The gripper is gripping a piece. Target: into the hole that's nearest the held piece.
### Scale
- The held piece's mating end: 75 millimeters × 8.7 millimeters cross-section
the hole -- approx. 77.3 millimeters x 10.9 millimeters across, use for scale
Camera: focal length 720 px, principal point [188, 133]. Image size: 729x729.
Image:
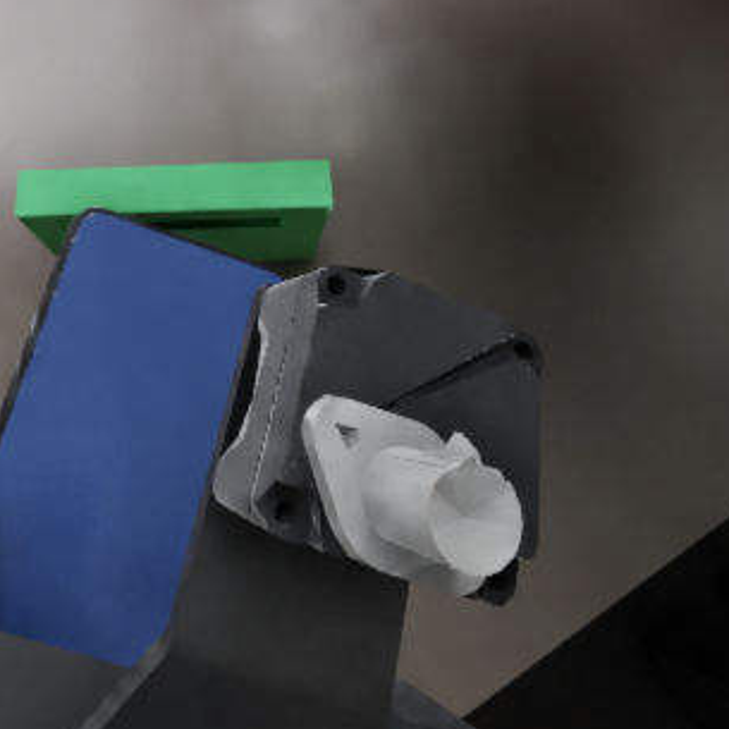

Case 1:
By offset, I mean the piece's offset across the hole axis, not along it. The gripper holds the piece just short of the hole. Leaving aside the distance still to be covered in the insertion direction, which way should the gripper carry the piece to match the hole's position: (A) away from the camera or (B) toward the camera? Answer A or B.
A
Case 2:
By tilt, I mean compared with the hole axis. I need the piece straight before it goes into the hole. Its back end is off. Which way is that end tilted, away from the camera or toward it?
Toward the camera.
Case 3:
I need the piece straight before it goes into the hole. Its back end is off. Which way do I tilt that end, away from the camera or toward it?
Away from the camera.
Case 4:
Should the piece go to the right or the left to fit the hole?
It should go to the left.
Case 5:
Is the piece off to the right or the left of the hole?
It's off to the right.
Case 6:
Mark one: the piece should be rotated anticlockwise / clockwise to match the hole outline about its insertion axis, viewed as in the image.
anticlockwise
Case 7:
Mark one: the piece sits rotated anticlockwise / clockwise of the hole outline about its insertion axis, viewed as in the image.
clockwise
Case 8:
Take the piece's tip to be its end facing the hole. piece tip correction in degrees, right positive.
-15
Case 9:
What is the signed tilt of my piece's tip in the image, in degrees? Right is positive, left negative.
15°
